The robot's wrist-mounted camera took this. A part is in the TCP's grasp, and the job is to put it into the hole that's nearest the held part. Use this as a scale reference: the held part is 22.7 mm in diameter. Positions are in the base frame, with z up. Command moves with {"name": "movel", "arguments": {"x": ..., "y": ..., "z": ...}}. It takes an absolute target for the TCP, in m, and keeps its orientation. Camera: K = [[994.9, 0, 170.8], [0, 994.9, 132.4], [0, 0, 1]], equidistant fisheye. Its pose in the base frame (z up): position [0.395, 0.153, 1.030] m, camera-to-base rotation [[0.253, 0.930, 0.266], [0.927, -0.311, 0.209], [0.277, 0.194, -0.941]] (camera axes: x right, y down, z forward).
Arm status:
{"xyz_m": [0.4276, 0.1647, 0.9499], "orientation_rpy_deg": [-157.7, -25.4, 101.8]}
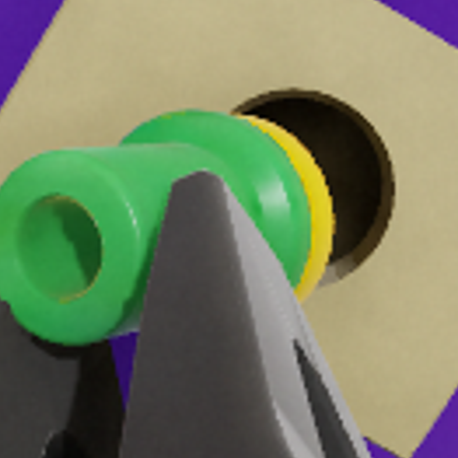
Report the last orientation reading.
[-157.7, -25.4, 101.8]
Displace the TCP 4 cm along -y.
{"name": "movel", "arguments": {"x": 0.4276, "y": 0.1247, "z": 0.9499}}
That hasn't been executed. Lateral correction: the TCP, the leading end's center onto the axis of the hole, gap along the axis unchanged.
{"name": "movel", "arguments": {"x": 0.4265, "y": 0.1711, "z": 0.9518}}
